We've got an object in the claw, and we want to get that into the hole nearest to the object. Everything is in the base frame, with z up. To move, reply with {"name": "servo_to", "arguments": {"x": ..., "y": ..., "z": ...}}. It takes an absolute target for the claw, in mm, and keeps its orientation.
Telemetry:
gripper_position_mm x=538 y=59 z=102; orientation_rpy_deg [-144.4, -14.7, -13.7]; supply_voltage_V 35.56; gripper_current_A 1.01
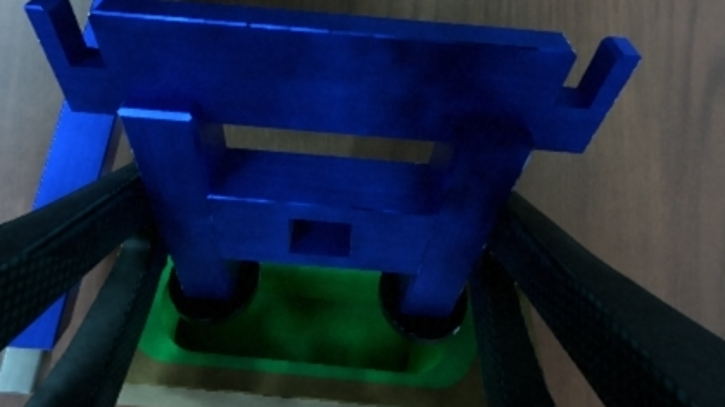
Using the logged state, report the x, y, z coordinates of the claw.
x=538 y=59 z=102
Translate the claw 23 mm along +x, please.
{"name": "servo_to", "arguments": {"x": 561, "y": 59, "z": 102}}
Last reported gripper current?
1.01 A
